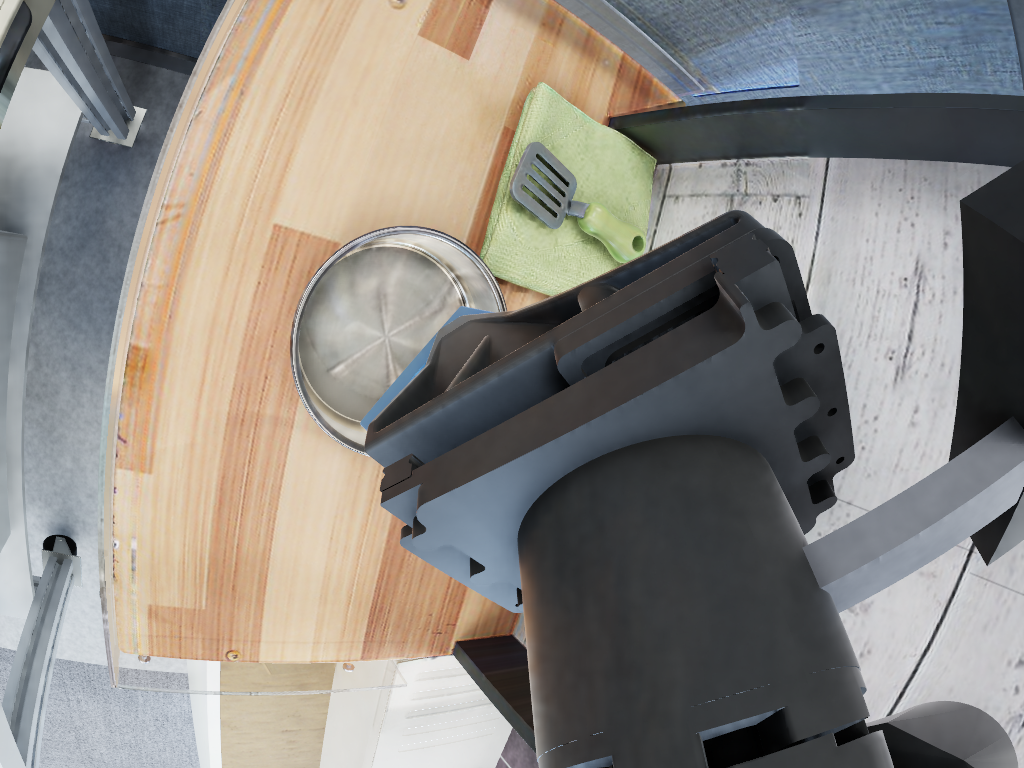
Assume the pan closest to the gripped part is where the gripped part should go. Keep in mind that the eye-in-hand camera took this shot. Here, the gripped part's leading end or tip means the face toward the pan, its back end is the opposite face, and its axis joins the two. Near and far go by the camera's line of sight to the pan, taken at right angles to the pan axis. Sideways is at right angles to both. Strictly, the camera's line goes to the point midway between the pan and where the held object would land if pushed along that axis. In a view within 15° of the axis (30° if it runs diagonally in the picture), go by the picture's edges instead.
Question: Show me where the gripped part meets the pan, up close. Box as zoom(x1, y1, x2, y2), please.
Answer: zoom(110, 80, 650, 620)
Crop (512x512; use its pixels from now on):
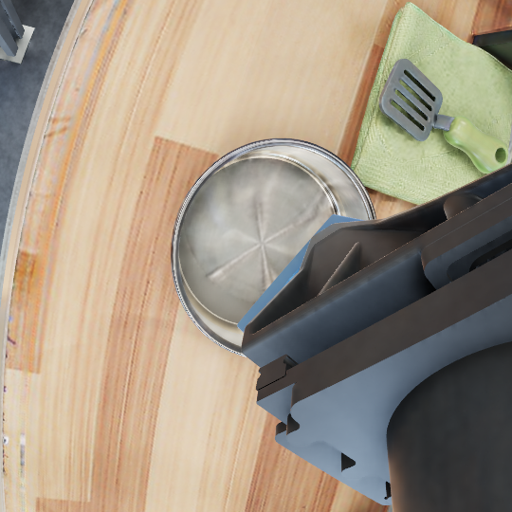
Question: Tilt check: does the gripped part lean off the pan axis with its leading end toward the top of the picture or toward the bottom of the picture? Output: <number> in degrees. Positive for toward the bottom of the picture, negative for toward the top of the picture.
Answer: 1
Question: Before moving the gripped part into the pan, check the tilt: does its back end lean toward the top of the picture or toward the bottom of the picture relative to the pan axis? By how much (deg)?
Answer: 1 degree up
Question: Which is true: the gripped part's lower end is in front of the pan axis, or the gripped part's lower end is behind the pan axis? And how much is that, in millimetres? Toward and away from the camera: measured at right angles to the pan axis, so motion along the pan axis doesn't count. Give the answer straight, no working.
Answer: 9 mm behind
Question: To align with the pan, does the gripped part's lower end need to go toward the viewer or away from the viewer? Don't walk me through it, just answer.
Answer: toward
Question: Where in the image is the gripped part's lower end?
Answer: [307, 290]
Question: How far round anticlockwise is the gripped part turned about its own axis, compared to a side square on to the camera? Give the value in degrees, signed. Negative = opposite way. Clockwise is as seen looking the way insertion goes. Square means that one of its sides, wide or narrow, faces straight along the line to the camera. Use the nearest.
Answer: -15
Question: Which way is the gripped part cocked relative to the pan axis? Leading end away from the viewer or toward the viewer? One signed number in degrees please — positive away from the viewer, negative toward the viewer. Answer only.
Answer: -1
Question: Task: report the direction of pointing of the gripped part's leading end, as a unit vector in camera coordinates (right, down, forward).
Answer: [-0.56, -0.22, 0.80]
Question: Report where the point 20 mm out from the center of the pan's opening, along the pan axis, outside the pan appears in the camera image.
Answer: [302, 260]
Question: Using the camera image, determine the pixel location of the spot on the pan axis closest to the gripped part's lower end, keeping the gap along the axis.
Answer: [300, 259]
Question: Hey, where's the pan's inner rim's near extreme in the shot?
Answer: [189, 204]
